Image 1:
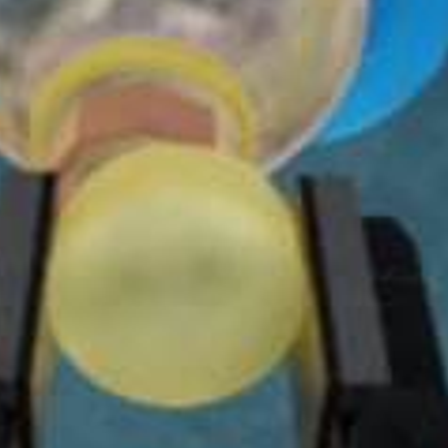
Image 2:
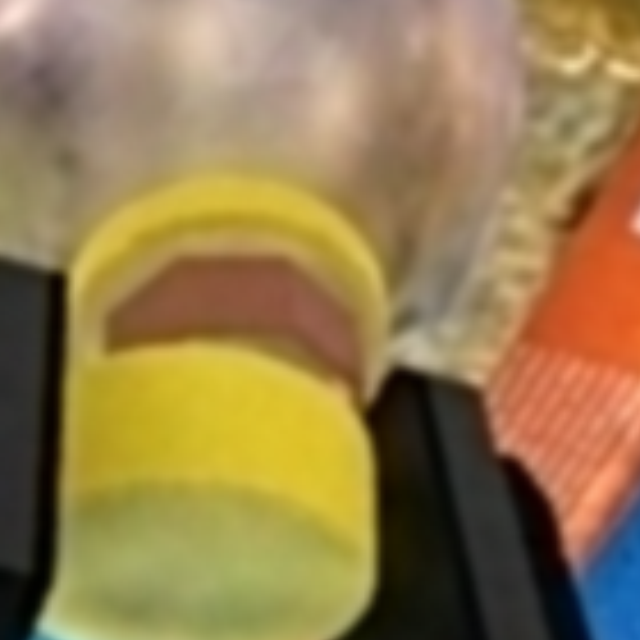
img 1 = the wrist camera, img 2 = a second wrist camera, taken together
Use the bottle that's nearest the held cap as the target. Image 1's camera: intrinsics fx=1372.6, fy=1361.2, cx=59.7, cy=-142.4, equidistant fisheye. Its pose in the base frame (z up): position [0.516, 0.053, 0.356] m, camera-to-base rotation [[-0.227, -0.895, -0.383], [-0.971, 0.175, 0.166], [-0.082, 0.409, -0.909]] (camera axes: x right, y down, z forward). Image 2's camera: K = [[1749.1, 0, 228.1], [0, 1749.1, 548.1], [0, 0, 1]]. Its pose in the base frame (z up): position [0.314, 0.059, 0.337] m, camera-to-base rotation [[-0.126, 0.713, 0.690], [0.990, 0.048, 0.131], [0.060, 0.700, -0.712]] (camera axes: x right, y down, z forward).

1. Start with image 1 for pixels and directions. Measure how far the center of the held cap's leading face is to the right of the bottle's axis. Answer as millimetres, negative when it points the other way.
4.7
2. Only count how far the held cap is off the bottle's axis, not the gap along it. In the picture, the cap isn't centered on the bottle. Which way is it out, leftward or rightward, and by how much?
Rightward, 4.7 mm
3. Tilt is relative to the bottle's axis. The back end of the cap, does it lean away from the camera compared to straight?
No
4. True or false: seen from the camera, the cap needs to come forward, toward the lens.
True
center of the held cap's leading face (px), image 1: [176, 250]
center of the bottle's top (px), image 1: [139, 201]
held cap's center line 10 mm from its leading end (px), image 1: [175, 288]
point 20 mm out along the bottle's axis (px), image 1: [132, 310]
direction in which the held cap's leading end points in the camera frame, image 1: [0.08, -0.18, 0.98]
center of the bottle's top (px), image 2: [234, 428]
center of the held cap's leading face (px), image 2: [193, 450]
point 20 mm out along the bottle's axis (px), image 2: [249, 593]
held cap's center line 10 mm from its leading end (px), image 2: [189, 552]
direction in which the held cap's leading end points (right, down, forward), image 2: [0.02, -0.84, 0.54]
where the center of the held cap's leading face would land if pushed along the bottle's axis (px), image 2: [189, 398]
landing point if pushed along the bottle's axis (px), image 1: [176, 215]
